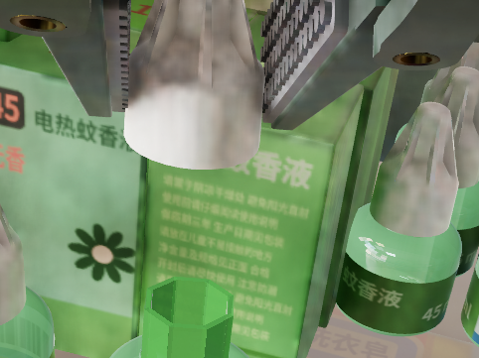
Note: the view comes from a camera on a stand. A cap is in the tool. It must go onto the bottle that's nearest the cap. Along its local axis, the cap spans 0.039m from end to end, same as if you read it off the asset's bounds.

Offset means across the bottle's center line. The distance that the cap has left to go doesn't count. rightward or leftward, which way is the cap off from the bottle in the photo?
leftward
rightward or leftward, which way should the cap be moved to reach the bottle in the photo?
rightward
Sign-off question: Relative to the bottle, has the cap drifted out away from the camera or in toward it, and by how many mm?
In toward the camera, 2.4 mm
